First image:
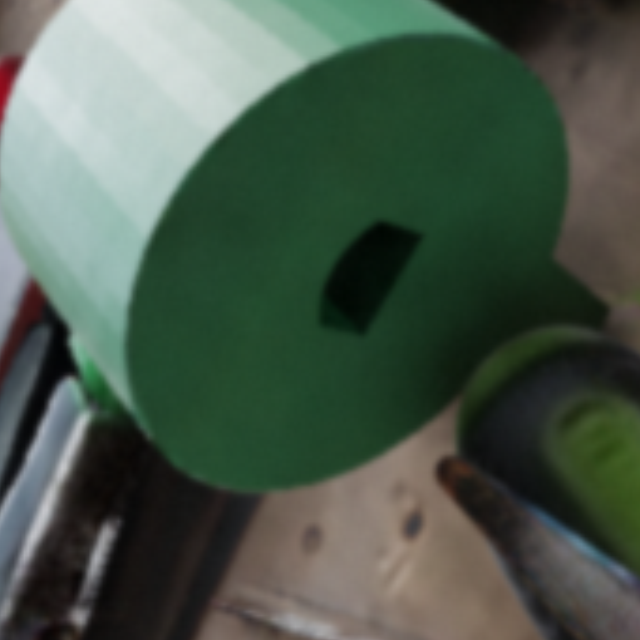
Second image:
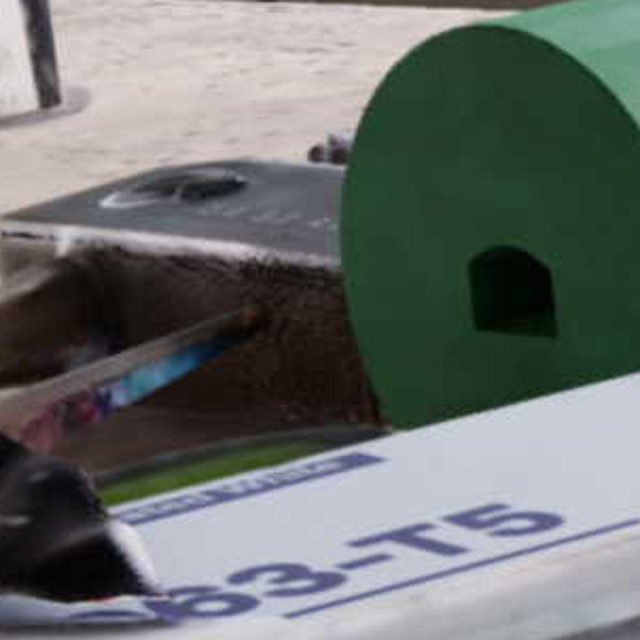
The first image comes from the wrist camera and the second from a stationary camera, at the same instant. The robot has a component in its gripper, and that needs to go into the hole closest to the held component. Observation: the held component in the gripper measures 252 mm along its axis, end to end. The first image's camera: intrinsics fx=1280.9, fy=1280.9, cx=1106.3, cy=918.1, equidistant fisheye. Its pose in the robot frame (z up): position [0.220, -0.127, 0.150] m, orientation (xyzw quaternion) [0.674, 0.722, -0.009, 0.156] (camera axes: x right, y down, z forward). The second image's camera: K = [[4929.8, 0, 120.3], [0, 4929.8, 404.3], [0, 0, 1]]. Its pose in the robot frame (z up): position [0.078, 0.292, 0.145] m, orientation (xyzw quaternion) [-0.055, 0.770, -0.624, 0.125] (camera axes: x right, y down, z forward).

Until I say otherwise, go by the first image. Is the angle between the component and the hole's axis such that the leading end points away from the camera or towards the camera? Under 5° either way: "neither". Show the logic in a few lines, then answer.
Leading end at [443, 465]
20 mm back along its center line: [572, 577]
If it were straight, that would be at [556, 578]
The difference has a component of 12.4 px away from the camera
At about 5.14 px/mm, that's 12.4 / 5.14 = 2.4 mm
Its tail end leans asin(2.4 / 20) = 7° that way, so its leading end points towards the camera
So: towards
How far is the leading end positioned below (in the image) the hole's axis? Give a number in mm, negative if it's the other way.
8.3
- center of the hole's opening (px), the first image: [363, 277]
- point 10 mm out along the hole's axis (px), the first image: [406, 317]
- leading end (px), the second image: [263, 313]
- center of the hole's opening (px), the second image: [511, 289]
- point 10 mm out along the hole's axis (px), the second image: [444, 308]
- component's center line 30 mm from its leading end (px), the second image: [51, 407]
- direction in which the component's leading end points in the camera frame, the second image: [0.76, -0.34, 0.55]
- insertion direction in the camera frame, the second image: [0.78, -0.21, 0.58]
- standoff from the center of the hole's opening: 28.9 mm
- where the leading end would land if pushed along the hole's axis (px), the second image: [462, 260]
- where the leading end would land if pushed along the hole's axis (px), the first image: [313, 331]
